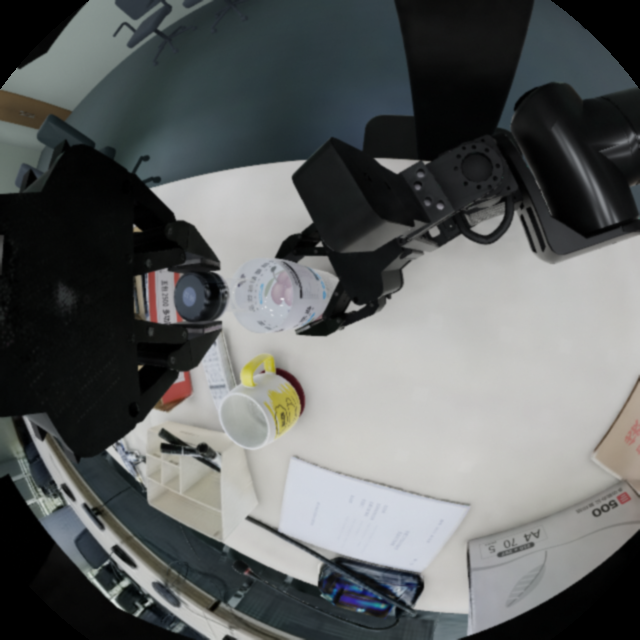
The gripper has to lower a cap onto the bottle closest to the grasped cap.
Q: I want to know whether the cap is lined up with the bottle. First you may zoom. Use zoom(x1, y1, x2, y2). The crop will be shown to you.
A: zoom(170, 230, 270, 330)
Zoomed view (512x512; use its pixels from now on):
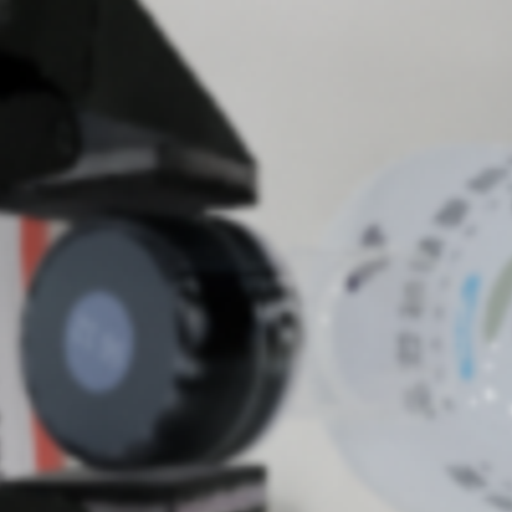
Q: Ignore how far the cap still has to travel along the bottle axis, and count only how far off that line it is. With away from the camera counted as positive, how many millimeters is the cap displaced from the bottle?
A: -2 mm
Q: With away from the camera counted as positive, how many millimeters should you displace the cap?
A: 2 mm
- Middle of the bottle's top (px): (310, 332)
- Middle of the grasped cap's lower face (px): (207, 339)
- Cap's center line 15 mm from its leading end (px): (128, 340)
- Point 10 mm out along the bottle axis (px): (264, 332)
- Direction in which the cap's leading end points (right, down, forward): [0.29, -0.08, 0.95]
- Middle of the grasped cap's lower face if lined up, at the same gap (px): (198, 332)
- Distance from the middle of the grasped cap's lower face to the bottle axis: 2 mm
